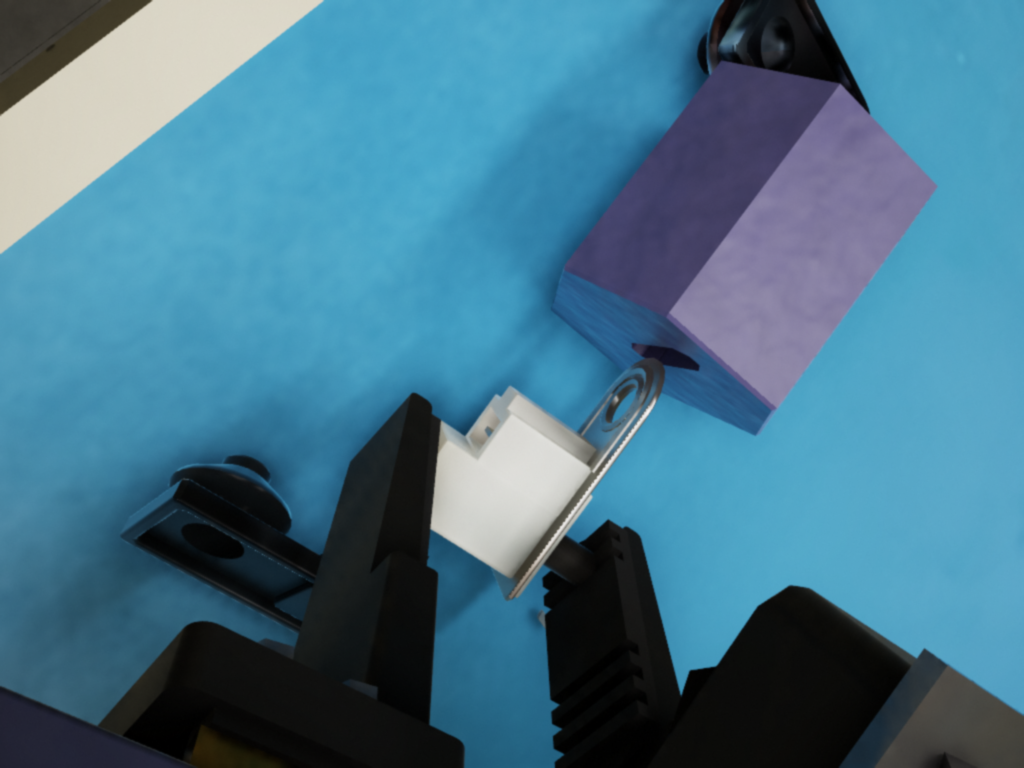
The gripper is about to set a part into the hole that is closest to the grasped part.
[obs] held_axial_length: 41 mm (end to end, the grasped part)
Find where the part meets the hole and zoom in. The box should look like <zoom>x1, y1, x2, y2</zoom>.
<zoom>420, 240, 770, 590</zoom>
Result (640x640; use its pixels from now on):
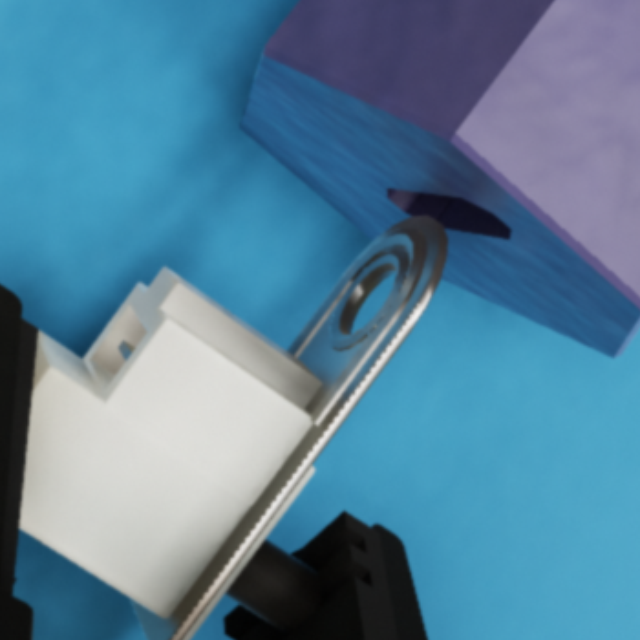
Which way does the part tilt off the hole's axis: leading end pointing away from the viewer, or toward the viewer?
Toward
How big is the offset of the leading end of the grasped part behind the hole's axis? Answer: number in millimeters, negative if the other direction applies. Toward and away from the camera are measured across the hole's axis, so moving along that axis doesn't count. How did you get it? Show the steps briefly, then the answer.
Leading end at x=435, y=220, hole at x=445, y=212
Gap along the axis ≈ 0.4 mm
Pushed straight in, it lands at x=438, y=215
Its miss has a component of 6.8 px away from the viewer
Scale that way ≈ 2.61 px/mm
Offset = 6.8 / 2.61 = 2.6 mm
Final answer: 2.6
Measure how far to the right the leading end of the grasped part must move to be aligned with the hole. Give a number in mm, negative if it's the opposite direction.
0.3
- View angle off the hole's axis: 78 deg
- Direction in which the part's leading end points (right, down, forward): [0.59, -0.81, -0.07]
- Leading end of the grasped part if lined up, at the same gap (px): x=442, y=216
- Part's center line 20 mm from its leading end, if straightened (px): x=288, y=416
